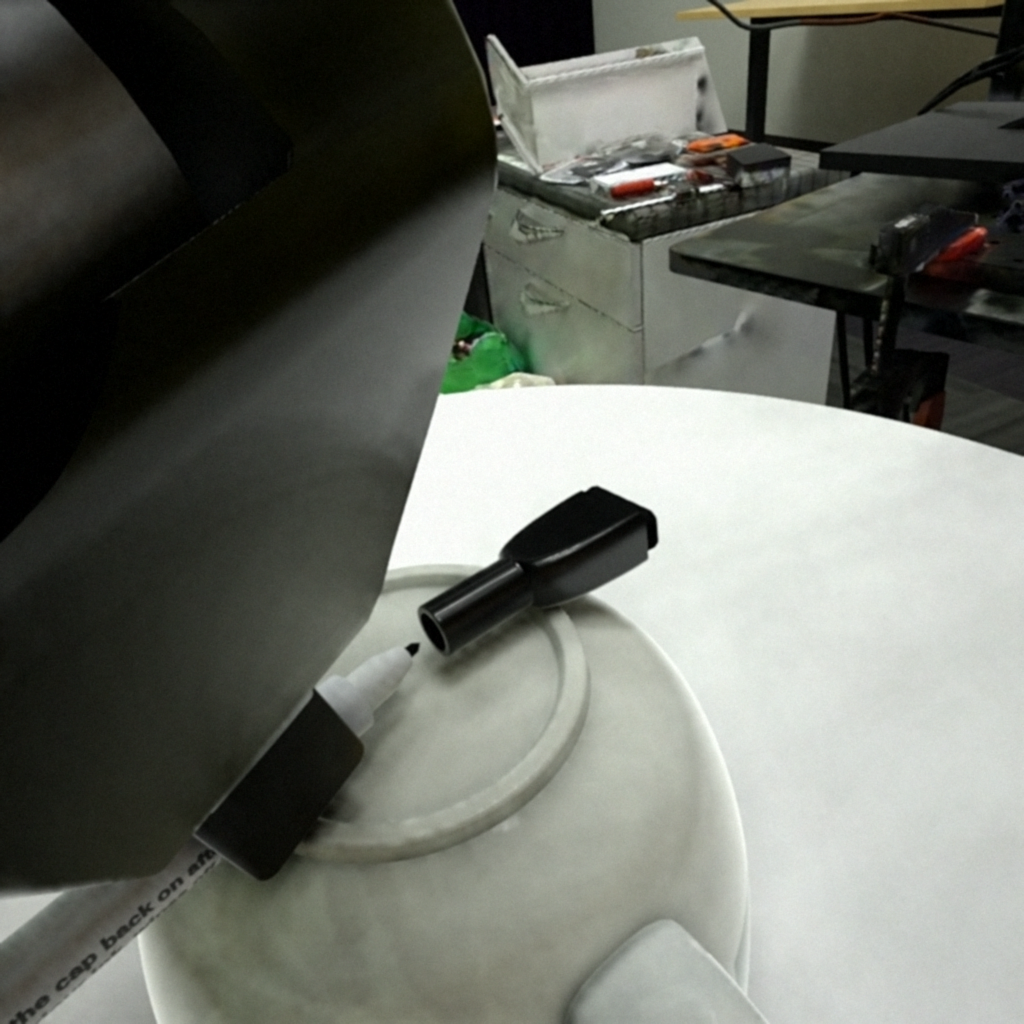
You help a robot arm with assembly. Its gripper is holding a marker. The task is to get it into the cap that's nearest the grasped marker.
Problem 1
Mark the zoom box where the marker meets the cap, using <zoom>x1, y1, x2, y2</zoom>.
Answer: <zoom>290, 530, 480, 720</zoom>
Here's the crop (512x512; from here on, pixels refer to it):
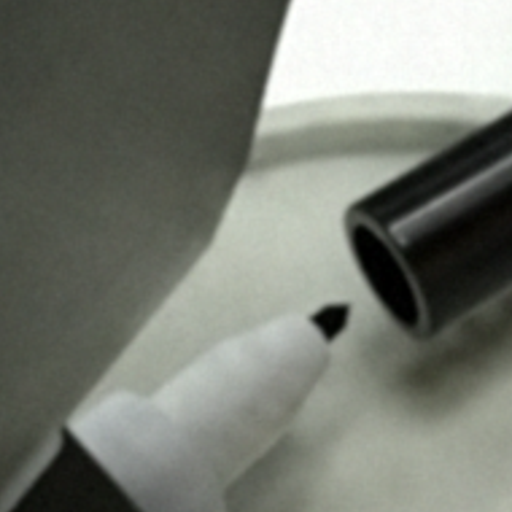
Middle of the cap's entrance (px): (385, 274)
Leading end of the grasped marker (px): (351, 302)
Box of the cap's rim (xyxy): [353, 224, 419, 325]
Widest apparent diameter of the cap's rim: 116 px
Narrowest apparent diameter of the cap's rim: 35 px
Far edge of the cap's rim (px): (371, 284)
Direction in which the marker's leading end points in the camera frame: [0.61, -0.47, 0.64]
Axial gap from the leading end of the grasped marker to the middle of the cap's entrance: 2.8 mm
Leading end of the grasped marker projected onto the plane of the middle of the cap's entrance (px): (388, 280)
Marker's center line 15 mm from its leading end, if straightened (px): (143, 430)

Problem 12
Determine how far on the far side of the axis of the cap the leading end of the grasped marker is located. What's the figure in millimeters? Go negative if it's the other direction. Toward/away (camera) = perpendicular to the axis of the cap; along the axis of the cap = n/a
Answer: 0.2

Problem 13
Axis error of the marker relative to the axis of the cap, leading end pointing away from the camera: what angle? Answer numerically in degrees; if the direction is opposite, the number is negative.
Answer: 12

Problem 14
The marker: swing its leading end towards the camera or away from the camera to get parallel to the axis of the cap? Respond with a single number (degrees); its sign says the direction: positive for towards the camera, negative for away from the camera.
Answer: 12

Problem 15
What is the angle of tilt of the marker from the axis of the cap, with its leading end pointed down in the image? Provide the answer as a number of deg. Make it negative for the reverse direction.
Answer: -8

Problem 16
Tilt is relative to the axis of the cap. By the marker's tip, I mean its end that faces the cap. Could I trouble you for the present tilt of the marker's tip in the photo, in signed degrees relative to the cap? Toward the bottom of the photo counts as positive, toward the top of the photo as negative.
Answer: -8°

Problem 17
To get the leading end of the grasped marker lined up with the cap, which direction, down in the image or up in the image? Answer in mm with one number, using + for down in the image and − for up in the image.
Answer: -0.4
